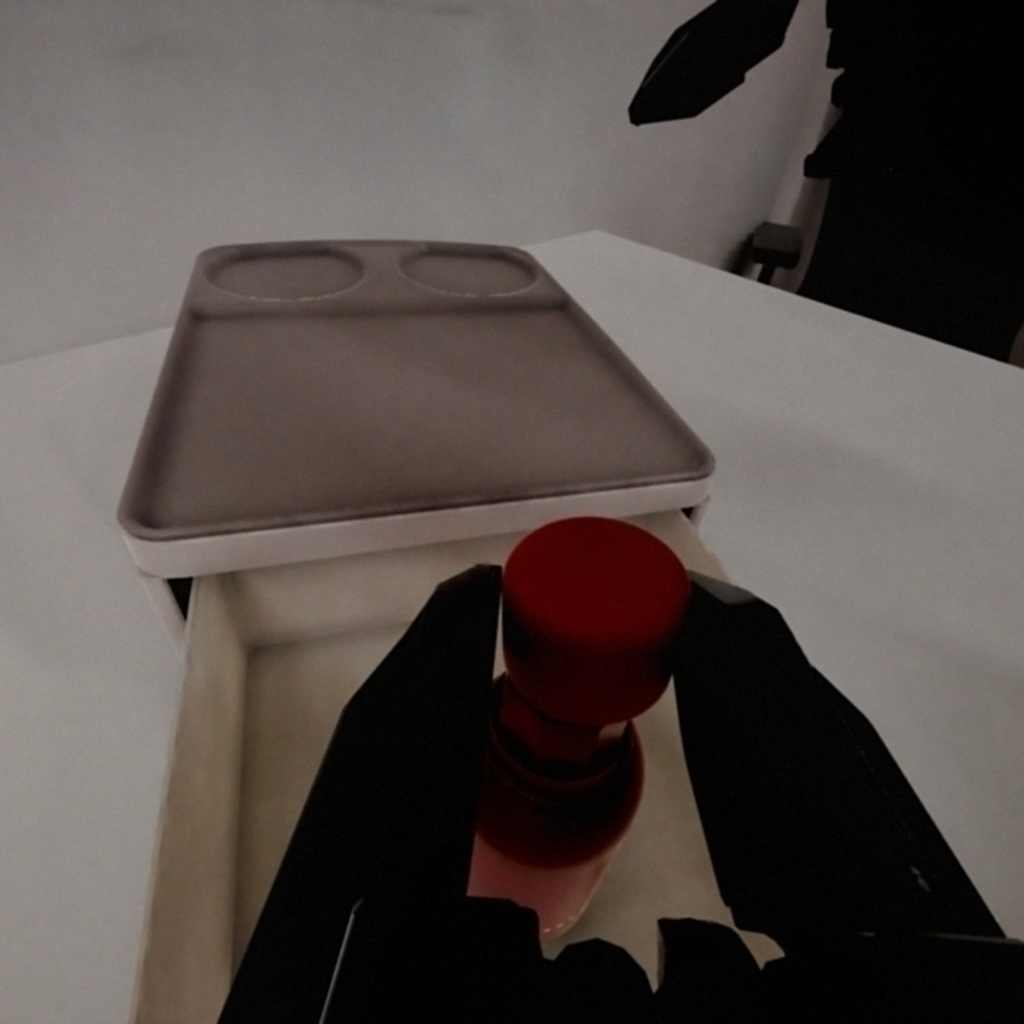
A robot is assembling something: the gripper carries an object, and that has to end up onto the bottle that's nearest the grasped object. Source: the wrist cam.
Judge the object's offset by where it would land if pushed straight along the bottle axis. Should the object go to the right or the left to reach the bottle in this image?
The left
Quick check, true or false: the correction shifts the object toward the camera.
True
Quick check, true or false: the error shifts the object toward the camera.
False
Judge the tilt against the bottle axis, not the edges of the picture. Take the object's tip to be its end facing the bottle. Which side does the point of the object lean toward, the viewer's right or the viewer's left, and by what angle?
The viewer's right, 5.1°
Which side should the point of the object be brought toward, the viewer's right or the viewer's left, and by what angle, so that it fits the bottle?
The viewer's left, 5.1°
